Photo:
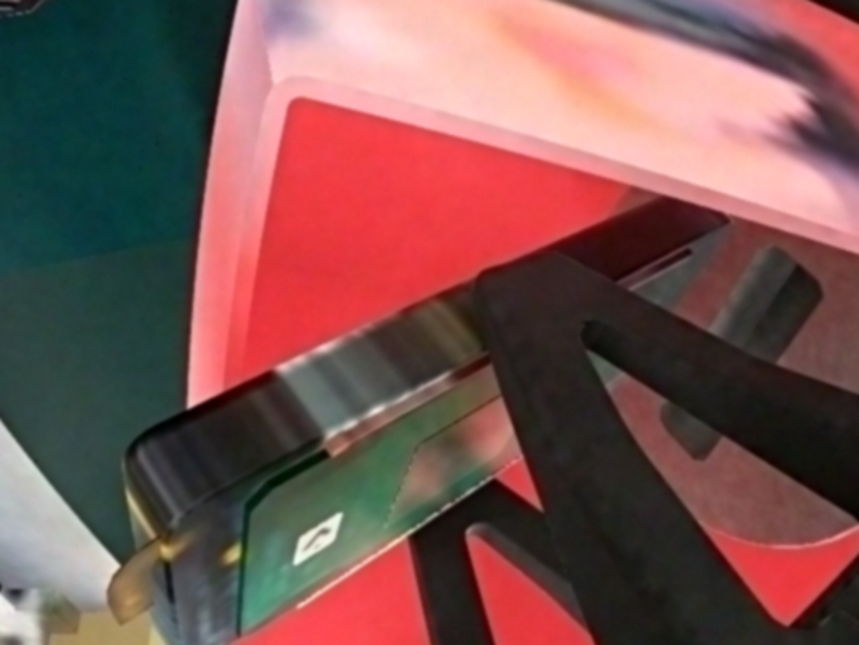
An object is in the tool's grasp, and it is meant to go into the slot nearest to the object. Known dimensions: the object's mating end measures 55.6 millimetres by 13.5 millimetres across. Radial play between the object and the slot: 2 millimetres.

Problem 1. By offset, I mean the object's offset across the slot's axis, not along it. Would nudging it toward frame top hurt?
Yes

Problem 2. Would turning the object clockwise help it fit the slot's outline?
No.

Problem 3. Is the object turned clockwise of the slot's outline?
Yes.

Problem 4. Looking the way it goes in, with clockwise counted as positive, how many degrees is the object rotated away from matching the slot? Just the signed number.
+6

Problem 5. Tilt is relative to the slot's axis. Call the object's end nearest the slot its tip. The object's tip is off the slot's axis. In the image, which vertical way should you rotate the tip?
Down

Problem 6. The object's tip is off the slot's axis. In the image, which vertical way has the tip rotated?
Up
